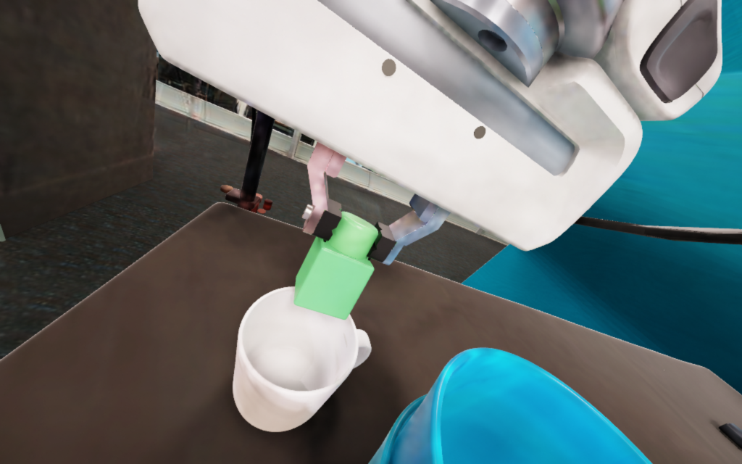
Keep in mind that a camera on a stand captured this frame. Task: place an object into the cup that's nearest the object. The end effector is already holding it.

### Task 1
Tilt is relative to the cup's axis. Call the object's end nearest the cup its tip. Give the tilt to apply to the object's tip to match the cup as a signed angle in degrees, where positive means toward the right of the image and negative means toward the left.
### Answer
+3°
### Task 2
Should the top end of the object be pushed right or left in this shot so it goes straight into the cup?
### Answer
Left.
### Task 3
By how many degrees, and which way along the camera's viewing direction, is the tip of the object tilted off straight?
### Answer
16° toward the camera
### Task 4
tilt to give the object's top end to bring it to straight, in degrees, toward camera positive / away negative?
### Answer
+16°
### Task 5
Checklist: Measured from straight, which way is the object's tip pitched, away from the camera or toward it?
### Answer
The tip is pitched 16° toward the camera.
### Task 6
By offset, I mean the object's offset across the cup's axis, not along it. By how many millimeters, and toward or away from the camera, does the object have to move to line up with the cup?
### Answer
21 mm toward the camera.
